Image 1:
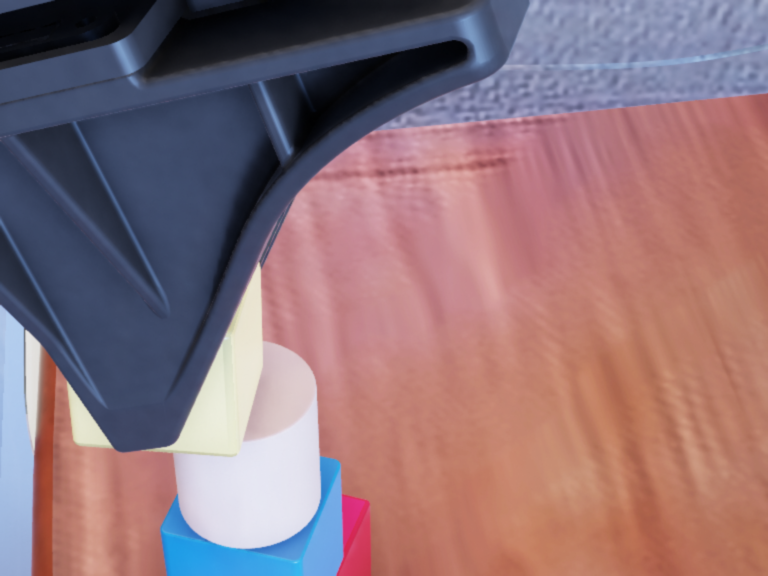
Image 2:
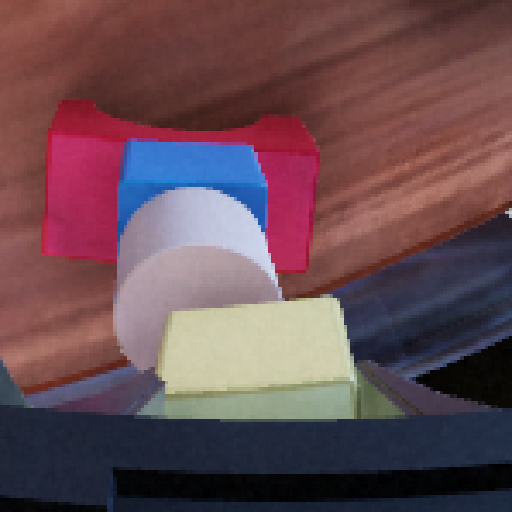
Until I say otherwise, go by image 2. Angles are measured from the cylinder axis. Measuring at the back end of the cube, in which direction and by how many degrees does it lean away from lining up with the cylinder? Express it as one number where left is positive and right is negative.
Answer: +6°
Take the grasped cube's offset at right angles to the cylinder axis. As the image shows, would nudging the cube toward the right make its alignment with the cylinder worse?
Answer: Yes
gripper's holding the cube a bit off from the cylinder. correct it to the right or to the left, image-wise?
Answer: to the left
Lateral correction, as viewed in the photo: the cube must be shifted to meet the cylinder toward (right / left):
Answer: Left
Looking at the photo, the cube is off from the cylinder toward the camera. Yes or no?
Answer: No
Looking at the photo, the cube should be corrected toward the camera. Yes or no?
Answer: Yes
